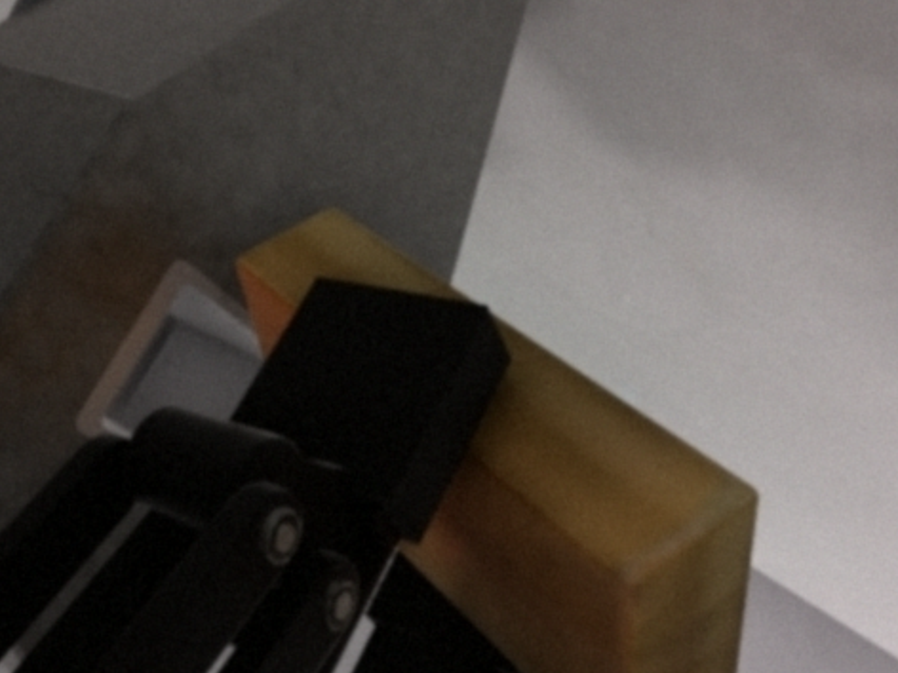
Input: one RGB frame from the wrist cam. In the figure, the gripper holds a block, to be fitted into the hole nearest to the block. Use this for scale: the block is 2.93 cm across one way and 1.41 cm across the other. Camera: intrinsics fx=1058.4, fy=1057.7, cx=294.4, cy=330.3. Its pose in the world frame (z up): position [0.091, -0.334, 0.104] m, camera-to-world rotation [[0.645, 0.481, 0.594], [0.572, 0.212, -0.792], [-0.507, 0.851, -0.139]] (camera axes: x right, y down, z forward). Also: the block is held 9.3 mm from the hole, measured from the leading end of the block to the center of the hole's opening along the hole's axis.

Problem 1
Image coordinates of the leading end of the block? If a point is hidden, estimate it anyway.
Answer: x=306, y=325
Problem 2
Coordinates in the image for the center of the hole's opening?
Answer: x=226, y=406
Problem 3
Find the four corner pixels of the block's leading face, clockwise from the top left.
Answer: x=230, y=256, x=333, y=201, x=370, y=384, x=283, y=437
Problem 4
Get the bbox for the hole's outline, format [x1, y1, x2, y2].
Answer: [97, 280, 331, 513]
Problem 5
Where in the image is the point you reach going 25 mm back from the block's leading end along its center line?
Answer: x=434, y=432
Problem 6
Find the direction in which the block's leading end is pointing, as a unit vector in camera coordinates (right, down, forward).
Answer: [-0.53, -0.46, 0.71]
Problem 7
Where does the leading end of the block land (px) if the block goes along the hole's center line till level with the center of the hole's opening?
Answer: x=256, y=304
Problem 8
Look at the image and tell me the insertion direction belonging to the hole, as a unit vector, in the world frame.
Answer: [-0.20, -0.98, 0.00]
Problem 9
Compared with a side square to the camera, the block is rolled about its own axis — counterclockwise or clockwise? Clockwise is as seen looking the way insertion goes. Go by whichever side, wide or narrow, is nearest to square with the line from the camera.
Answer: Clockwise
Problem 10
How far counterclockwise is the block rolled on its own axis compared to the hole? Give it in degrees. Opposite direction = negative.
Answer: -28
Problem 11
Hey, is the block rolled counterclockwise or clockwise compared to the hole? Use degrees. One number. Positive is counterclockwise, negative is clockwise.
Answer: -28
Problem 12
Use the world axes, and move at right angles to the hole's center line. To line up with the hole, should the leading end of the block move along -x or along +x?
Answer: +x
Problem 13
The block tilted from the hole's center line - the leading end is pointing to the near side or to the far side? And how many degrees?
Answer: 5° to the far side
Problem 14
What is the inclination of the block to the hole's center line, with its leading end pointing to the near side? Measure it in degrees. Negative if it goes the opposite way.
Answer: -5
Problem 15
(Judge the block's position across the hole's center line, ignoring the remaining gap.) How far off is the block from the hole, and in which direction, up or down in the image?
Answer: 13.6 mm up
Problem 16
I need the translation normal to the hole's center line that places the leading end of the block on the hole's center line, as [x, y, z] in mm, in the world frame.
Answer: [5.0, -1.0, 13.1]
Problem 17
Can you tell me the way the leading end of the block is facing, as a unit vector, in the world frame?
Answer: [-0.14, -0.97, -0.22]
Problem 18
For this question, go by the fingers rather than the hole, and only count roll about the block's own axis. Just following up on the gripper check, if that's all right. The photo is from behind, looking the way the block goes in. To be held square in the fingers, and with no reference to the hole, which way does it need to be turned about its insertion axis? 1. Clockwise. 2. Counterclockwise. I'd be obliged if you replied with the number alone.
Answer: 2
